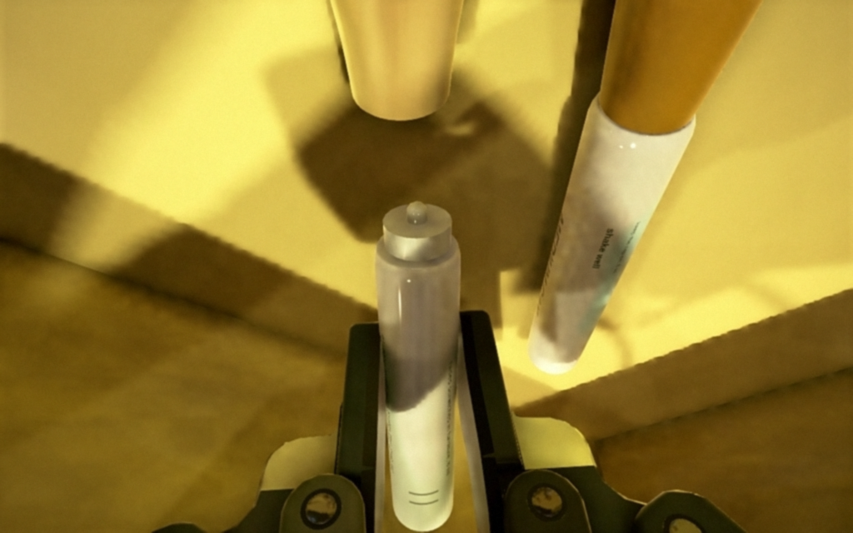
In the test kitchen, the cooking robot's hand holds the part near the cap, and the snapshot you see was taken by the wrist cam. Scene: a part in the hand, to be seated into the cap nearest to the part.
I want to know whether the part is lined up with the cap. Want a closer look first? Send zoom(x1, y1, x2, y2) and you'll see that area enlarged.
zoom(100, 0, 590, 490)
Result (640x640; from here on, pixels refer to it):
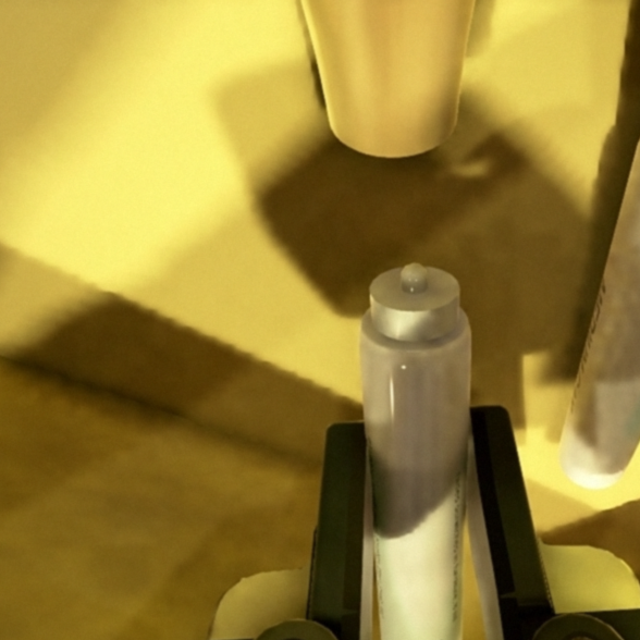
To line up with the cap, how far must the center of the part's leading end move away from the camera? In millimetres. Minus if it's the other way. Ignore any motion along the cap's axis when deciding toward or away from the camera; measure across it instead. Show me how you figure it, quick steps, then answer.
Leading end at [413, 264], cap at [393, 118]
Gap along the axis ≈ 18.8 mm
Pushed straight in, it lands at [412, 147]
Its miss has a component of 30.0 px towards the camera
Scale that way ≈ 5.53 px/mm
Offset = 30.0 / 5.53 = 5.4 mm
Answer: 5.4
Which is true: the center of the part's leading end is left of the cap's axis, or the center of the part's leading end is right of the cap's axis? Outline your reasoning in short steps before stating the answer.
Leading end at [413, 264], cap at [393, 118]
Gap along the axis ≈ 18.8 mm
Pushed straight in, it lands at [412, 147]
Its miss has a component of 18.3 px right
Scale that way ≈ 8.9 px/mm
Offset = 18.3 / 8.9 = 2.1 mm
Answer: Right
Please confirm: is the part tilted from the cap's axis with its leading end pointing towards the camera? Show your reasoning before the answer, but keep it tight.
Leading end at [413, 264]
50 mm back along its center line: [419, 511]
If it were straight, that would be at [416, 437]
The difference has a component of 79.9 px towards the camera
At about 4.93 px/mm, that's 79.9 / 4.93 = 16.2 mm
Its tail end leans asin(16.2 / 50) = 19° that way, so its leading end points away from the camera
Answer: No
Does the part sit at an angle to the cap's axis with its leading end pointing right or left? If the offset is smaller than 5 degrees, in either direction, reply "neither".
neither
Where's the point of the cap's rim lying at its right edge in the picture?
[450, 117]
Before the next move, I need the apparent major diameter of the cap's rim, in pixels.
114 px
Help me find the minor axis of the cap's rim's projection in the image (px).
69 px
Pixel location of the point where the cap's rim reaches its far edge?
[393, 84]
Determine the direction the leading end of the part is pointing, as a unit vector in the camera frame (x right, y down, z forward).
[-0.01, -0.81, -0.58]
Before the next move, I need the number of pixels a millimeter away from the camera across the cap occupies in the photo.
5.3
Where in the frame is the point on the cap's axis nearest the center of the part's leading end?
[398, 235]
